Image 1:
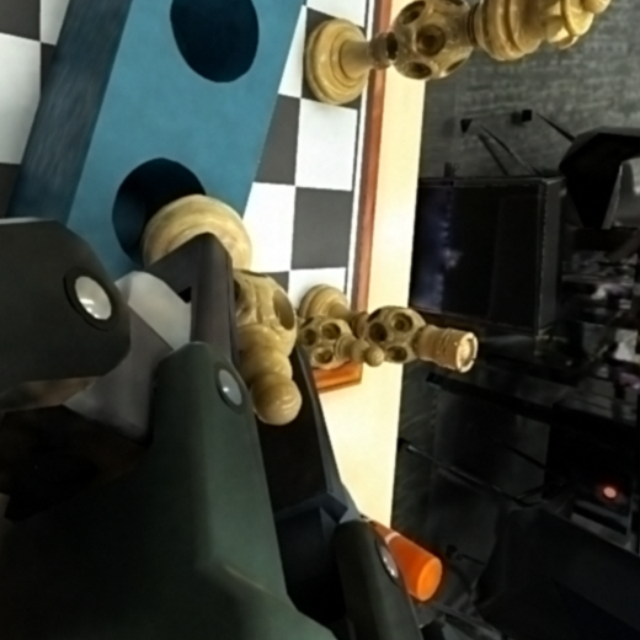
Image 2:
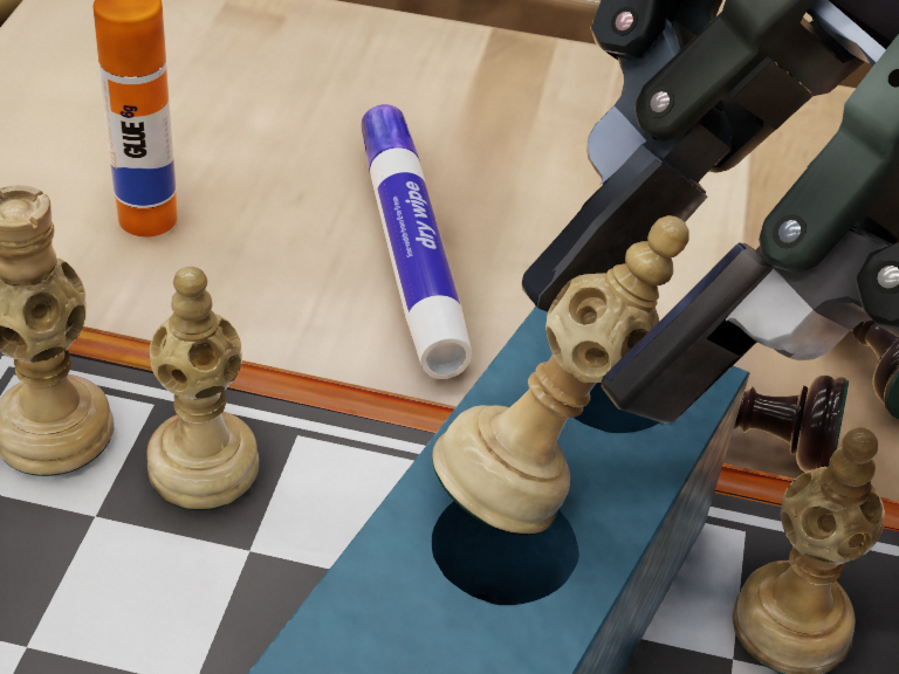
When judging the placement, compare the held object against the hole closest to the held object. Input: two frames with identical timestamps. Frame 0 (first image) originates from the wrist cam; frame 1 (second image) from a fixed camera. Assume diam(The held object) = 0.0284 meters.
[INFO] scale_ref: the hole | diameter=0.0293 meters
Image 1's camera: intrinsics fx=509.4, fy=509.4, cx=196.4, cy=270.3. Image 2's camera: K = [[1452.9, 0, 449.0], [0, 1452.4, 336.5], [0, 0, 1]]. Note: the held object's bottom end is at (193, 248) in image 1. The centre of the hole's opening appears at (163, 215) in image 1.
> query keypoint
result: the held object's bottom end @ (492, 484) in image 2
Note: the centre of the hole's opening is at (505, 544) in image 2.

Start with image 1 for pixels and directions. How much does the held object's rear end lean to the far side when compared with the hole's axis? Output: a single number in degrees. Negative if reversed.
-22

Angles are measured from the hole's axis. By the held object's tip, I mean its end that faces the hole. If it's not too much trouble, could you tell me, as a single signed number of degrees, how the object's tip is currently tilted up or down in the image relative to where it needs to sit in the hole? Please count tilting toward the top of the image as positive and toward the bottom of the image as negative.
+16°

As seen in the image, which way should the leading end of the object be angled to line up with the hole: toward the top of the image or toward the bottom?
bottom

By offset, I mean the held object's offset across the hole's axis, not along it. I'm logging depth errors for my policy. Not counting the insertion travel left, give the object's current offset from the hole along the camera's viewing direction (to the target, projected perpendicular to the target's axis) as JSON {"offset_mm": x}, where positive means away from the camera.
{"offset_mm": 5.6}

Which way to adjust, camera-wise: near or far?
Near.
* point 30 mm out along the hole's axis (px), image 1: (234, 219)
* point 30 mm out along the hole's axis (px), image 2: (520, 444)
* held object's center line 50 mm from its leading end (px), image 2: (626, 299)
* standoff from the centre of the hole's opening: 7.6 mm
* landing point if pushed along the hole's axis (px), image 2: (489, 509)
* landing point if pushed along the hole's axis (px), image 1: (178, 245)

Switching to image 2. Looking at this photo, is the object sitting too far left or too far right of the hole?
It's sitting too far left.
